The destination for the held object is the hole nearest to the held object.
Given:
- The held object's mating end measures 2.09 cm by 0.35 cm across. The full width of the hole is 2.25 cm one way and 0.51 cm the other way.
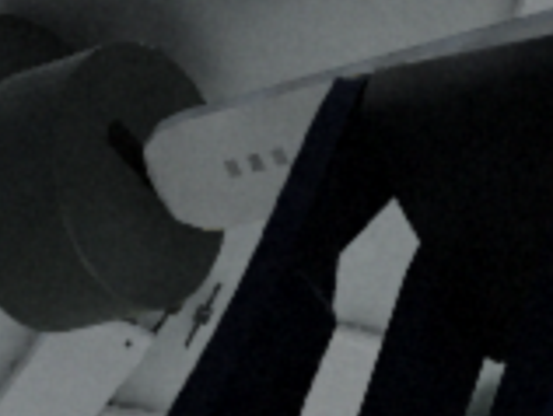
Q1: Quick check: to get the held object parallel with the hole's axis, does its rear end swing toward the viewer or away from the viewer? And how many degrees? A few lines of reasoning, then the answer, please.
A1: Leading end at x=155, y=182
20 mm back along its center line: x=254, y=158
If it were straight, that would be at x=254, y=155
The difference has a component of 0.6 px toward the viewer
At about 3.69 px/mm, that's 0.6 / 3.69 = 0.2 mm
Its rear end leans asin(0.2 / 20) = 1° that way, so its leading end points away from the viewer
=> away, 1°

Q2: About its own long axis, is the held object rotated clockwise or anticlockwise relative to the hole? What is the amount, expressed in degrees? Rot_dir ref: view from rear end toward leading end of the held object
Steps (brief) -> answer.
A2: Across its leading end, its midline runs from x=139, y=150 to x=170, y=214
Matched to the hole, that would run from x=133, y=159 to x=175, y=205
So it's rolled about 20° clockwise
=> clockwise, 20°

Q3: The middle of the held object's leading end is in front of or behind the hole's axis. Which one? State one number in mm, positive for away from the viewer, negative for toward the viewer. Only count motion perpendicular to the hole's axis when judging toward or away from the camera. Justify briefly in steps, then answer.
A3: Leading end at x=155, y=182, hole at x=148, y=169
Gap along the axis ≈ 4.6 mm
Pushed straight in, it lands at x=133, y=188
Its miss has a component of 19.2 px toward the viewer
Scale that way ≈ 3.95 px/mm
Offset = 19.2 / 3.95 = 4.9 mm
=> -4.9

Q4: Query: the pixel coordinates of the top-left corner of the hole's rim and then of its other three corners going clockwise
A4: x=114, y=114, x=191, y=199, x=182, y=224, x=103, y=138

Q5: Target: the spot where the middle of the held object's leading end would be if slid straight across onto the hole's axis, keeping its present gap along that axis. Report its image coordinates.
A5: x=170, y=163

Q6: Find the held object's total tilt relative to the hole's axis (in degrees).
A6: 2°
